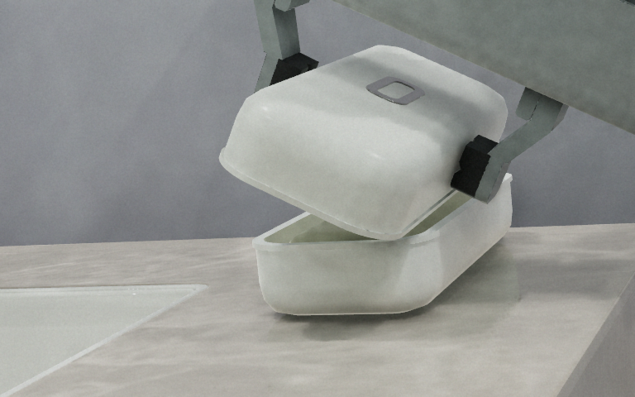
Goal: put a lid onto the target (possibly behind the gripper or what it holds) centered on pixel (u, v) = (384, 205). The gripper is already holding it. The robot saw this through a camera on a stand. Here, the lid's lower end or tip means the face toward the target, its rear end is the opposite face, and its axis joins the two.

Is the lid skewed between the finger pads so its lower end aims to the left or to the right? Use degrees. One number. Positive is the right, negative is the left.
0
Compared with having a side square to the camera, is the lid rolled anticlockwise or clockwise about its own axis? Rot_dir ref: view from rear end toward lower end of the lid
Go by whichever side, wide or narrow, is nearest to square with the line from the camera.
clockwise
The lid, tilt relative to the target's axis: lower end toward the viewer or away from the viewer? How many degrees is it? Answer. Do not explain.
12° away
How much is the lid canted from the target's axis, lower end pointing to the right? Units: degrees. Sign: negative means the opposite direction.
-25
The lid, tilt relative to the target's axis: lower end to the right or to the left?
left
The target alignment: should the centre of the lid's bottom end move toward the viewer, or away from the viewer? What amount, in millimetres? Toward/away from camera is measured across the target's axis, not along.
Can't tell exactly from this view: somewhere between 15.0 mm away and 26.0 mm away. A closer look or another angle would help.
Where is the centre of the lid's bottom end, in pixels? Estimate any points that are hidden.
[369, 158]
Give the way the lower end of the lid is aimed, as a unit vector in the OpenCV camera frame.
[-0.33, 0.88, 0.33]
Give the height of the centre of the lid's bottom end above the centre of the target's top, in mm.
20.3
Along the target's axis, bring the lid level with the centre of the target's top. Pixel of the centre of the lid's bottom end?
[374, 213]
